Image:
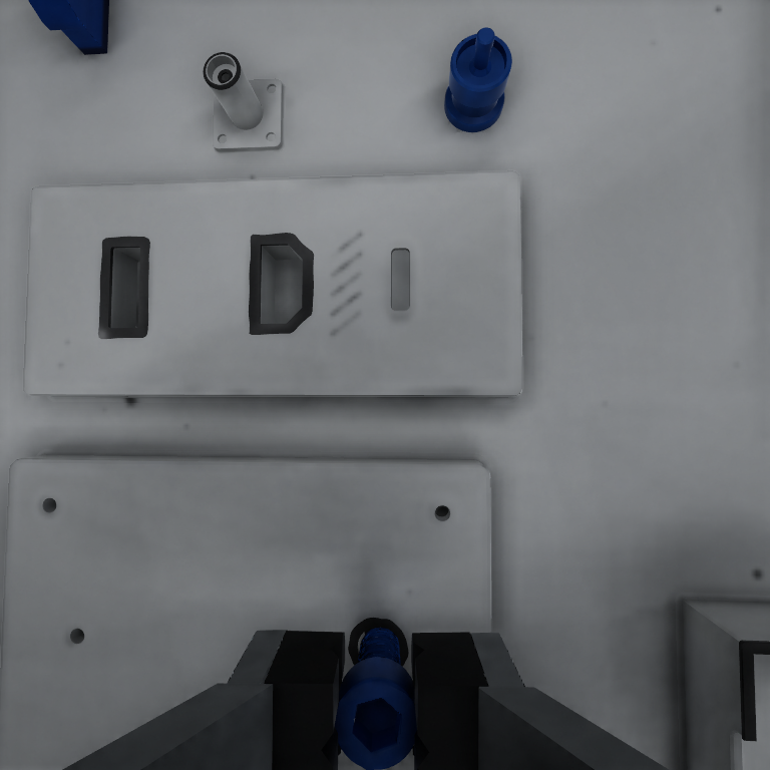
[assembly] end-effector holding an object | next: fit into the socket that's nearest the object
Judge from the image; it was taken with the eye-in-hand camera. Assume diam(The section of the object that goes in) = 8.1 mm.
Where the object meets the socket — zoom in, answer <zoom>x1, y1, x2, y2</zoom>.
<zoom>320, 540, 550, 770</zoom>
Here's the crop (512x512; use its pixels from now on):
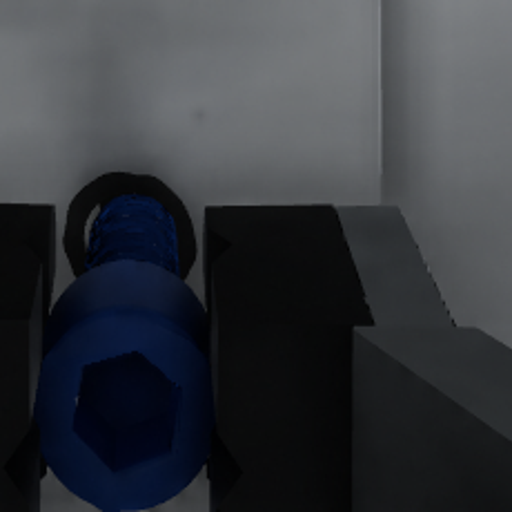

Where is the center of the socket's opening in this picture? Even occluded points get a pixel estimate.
(129, 239)

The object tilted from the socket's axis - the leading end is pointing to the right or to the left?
Left

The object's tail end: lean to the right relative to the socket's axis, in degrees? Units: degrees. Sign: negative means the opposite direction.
3

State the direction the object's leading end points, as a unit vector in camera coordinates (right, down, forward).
[0.01, 0.14, 0.99]

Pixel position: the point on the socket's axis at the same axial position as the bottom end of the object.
(124, 263)

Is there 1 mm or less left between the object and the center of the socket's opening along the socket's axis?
No

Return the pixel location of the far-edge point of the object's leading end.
(125, 284)

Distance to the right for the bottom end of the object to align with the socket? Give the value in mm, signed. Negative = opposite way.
-0.4

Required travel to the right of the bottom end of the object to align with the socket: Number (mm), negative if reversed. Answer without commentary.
-0.4

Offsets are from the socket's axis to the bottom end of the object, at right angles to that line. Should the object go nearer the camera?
No

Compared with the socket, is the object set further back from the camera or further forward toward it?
Further forward

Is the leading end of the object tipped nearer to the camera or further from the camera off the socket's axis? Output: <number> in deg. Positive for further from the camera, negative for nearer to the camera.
6

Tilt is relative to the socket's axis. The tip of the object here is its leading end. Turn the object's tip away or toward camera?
toward

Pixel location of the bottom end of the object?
(133, 237)

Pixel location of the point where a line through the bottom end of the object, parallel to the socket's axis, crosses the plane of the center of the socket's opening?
(137, 214)

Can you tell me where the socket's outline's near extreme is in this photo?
(136, 193)
